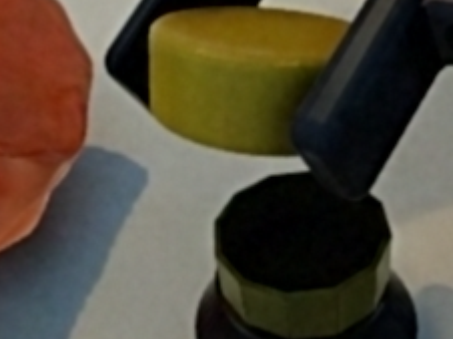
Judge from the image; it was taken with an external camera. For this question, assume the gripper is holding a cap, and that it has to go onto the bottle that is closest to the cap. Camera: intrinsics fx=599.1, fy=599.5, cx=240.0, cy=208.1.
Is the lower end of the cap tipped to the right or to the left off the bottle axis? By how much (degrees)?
left, 9°
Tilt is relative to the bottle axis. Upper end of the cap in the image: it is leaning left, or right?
right
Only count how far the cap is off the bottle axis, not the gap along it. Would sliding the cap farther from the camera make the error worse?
Yes
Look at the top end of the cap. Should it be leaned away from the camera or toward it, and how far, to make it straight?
Toward the camera, 15 degrees
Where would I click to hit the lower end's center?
x=262, y=116
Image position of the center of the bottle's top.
x=299, y=227
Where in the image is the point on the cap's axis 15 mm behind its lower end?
x=268, y=35
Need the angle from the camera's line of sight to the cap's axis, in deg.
70°
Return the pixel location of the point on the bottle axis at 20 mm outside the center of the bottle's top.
x=295, y=149
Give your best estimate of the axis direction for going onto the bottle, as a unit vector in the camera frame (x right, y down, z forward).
[0.11, 0.72, 0.68]
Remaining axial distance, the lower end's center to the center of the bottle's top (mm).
21.6 mm
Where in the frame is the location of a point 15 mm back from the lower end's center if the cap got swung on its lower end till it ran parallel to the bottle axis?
x=255, y=43
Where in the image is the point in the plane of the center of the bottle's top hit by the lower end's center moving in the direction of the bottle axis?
x=271, y=200
